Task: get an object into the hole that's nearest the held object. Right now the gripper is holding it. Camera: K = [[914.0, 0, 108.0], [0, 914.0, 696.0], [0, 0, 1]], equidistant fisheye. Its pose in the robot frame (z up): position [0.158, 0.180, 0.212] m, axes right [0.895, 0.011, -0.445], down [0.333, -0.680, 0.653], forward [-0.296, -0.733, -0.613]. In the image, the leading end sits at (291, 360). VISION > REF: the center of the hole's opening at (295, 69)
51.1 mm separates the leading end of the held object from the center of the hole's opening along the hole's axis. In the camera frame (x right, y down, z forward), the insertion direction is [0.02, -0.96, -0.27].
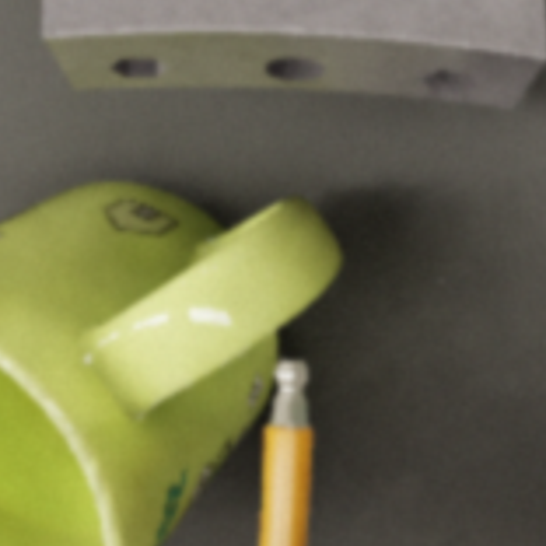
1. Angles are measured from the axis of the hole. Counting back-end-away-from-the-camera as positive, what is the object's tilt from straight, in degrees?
6 degrees
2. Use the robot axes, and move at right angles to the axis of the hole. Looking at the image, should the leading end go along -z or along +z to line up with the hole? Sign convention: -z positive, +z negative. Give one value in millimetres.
-1
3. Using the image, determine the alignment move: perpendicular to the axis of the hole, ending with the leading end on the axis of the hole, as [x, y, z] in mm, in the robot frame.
[0.4, 0.8, 1.3]
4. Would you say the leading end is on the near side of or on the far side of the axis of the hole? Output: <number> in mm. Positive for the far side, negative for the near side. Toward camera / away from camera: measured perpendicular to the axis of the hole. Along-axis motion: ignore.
2
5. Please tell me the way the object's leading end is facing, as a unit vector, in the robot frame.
[-0.20, 0.90, -0.38]
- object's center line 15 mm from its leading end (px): (288, 450)
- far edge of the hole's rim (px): (295, 80)
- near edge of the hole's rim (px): (295, 57)
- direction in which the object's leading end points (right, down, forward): [0.00, -0.93, -0.37]
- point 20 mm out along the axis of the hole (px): (295, 177)
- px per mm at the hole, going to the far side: 2.3
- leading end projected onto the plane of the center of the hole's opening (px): (294, 73)
